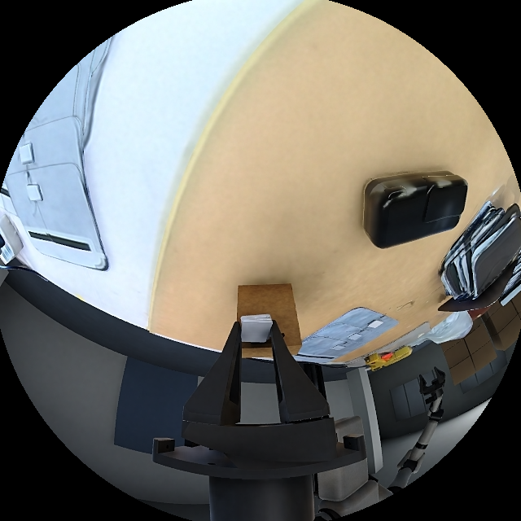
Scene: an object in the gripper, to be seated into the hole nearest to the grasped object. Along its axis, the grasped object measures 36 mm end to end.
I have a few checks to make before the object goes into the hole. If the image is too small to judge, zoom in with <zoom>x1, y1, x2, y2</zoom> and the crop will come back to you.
<zoom>210, 280, 310, 380</zoom>
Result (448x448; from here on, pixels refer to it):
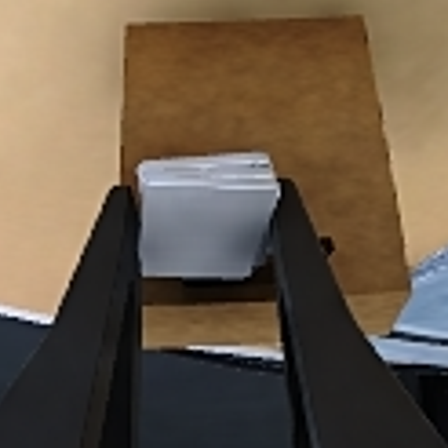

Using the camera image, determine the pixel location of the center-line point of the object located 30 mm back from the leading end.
(207, 185)

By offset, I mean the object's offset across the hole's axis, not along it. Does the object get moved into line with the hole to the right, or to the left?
right

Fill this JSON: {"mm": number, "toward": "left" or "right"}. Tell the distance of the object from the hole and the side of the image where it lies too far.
{"mm": 9, "toward": "left"}

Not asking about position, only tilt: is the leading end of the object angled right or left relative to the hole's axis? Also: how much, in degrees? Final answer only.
0 degrees

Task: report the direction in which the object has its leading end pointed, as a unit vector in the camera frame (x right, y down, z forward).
[-0.01, 0.76, 0.65]

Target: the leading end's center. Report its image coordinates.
(208, 265)

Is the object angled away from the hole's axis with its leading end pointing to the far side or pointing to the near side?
Near side

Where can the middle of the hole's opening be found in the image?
(259, 263)

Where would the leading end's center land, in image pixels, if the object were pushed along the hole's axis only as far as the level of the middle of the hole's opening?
(208, 265)
